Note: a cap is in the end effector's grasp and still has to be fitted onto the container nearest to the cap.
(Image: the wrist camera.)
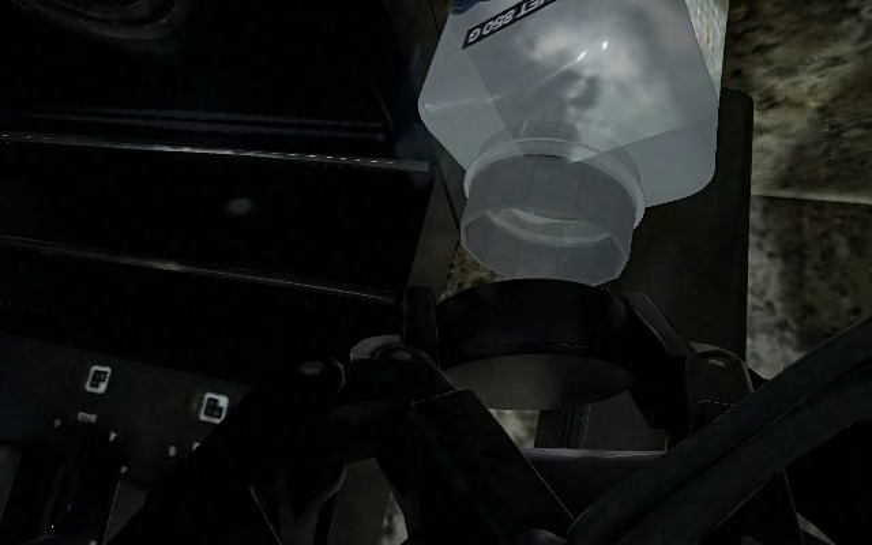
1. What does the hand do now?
Swing the cap's rear end 14 degrees left, pivoting on its leading end. Shift the cap 0.31 cm toward the camera. Then push it straight on.

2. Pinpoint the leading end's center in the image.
(525, 321)

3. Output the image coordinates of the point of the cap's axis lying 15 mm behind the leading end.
(528, 372)

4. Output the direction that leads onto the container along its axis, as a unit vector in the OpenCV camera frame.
[0.25, -0.88, 0.40]

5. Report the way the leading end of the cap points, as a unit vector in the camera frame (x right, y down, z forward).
[0.02, -0.89, 0.46]

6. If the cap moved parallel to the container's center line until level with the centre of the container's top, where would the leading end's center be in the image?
(538, 256)

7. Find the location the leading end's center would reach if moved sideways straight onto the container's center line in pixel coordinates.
(527, 317)

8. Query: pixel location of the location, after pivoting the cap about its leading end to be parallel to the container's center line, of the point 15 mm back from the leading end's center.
(515, 371)
